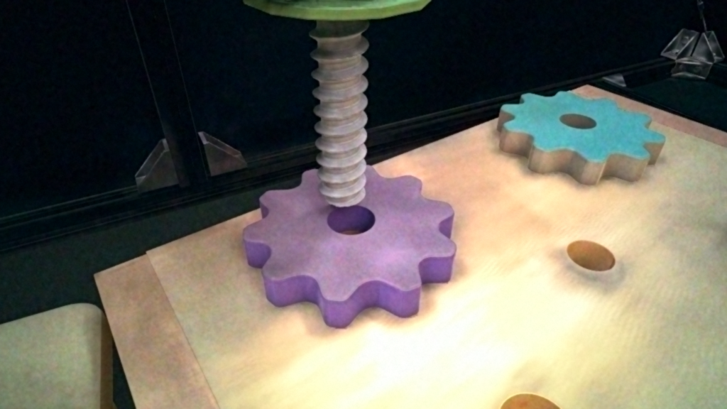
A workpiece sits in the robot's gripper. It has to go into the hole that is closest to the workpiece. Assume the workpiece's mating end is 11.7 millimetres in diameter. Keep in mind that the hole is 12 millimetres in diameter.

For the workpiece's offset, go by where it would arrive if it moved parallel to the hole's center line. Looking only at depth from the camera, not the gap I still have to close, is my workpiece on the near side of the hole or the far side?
It's on the far side.
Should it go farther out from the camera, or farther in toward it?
Farther in toward the camera, 2.3 mm.
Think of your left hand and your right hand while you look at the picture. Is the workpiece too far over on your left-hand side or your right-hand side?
It's too far over on the left-hand side.
